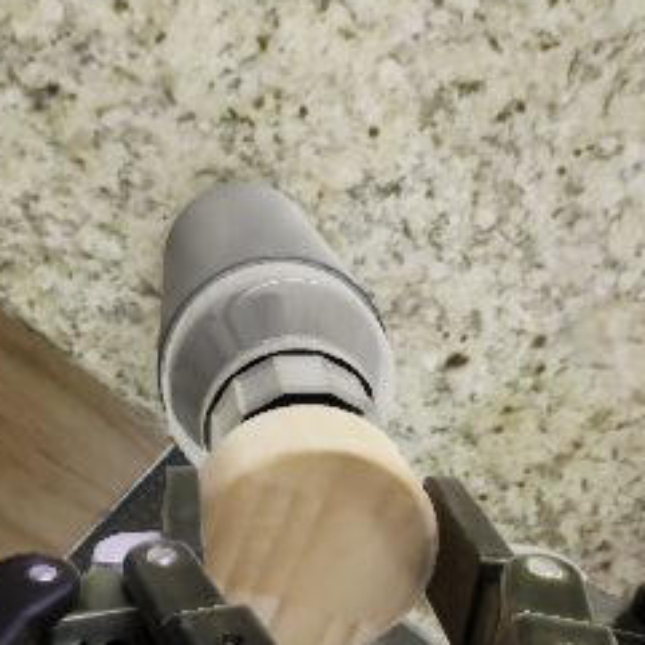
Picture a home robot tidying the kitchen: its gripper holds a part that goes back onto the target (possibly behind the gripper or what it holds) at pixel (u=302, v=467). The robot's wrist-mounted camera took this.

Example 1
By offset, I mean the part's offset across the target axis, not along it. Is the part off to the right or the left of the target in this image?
The left
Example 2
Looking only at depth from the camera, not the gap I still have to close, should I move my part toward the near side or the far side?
Toward the near side.
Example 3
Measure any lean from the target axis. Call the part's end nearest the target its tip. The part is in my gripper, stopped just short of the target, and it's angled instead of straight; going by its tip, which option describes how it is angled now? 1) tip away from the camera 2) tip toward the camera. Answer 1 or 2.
1
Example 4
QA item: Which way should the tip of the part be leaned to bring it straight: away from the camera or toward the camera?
The tip should be leaned 3° toward the camera.
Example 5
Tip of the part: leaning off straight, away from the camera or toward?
Away
